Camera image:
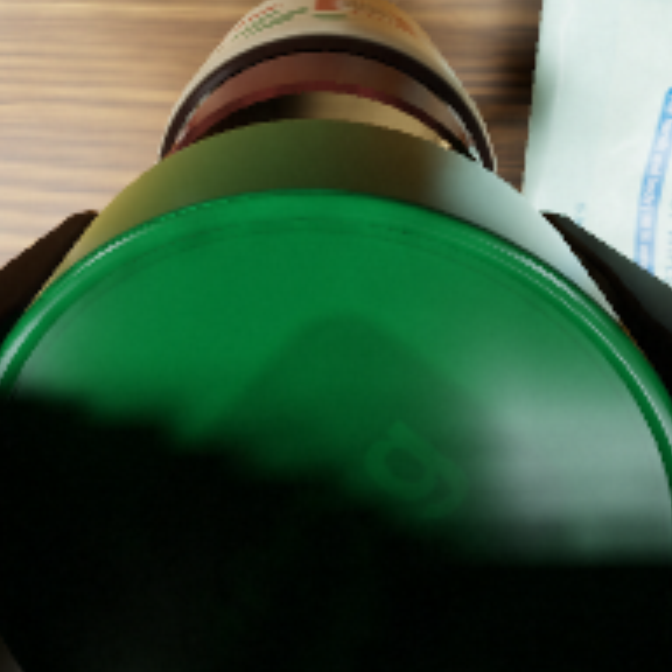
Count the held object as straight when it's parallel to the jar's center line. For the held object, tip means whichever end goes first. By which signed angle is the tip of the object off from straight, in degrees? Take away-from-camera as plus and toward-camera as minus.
+4°

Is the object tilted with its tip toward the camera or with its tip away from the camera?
It's tilted 4° with its tip away from the camera.
